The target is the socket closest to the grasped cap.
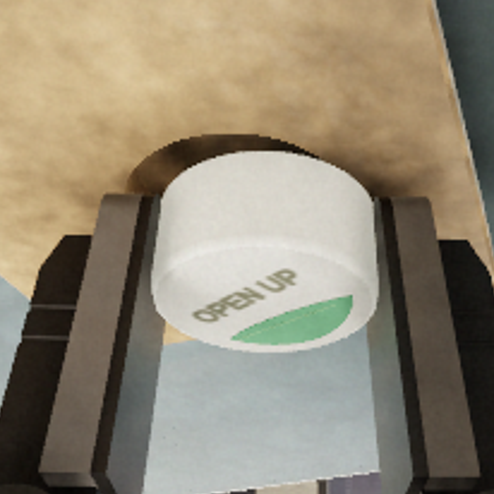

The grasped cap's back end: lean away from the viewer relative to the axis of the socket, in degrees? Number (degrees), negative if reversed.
1
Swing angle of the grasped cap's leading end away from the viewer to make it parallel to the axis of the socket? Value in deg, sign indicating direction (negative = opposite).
1
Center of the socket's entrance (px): [237, 210]
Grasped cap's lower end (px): [267, 219]
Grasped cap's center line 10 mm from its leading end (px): [265, 279]
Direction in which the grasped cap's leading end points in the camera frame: [0.02, -0.77, 0.64]
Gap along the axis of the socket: 2 mm
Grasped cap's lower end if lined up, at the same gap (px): [236, 220]
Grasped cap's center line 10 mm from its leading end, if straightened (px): [265, 278]
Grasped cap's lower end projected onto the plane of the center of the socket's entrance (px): [267, 208]
